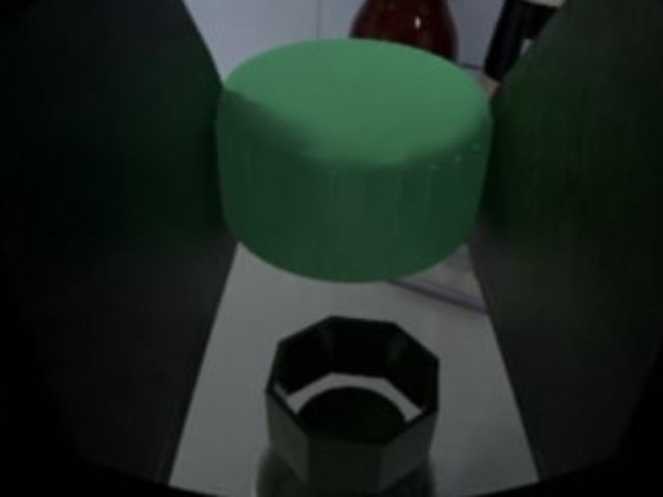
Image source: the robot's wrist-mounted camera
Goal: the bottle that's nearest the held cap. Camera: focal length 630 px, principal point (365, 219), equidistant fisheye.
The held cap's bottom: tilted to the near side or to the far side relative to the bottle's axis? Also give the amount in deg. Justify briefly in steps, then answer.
Bottom at (348, 197)
10 mm back along its center line: (351, 137)
If it were straight, that would be at (352, 135)
The difference has a component of 2.4 px to the near side
At about 3.23 px/mm, that's 2.4 / 3.23 = 0.7 mm
Its tail end leans asin(0.7 / 10) = 4° that way, so its bottom points to the far side
Answer: Far side, 4°

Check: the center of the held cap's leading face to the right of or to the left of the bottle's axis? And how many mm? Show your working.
Bottom at (348, 197), bottle at (355, 374)
Gap along the axis ≈ 33.3 mm
Pushed straight on, it lands at (340, 359)
Its miss has a component of 15.9 px left
Scale that way ≈ 5.75 px/mm
Offset = 15.9 / 5.75 = 2.8 mm
Answer: Left, 2.8 mm

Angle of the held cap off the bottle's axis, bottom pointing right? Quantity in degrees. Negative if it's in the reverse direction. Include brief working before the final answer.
Bottom at (348, 197)
10 mm back along its center line: (351, 137)
If it were straight, that would be at (352, 135)
The difference has a component of 0.0 px right
At about 7.38 px/mm, that's 0.0 / 7.38 = 0.0 mm
Its tail end leans asin(0.0 / 10) = 0° that way
Answer: 0

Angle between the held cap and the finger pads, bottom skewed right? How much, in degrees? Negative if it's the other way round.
-1

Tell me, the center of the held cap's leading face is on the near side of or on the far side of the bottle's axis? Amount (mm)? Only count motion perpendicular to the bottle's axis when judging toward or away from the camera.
Far side, 3.5 mm
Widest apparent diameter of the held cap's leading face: 254 px
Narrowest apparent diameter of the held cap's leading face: 152 px
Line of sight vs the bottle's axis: 42°
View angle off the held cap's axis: 54°
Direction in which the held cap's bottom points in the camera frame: [-0.06, 0.79, 0.61]
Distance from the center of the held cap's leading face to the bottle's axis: 4.4 mm
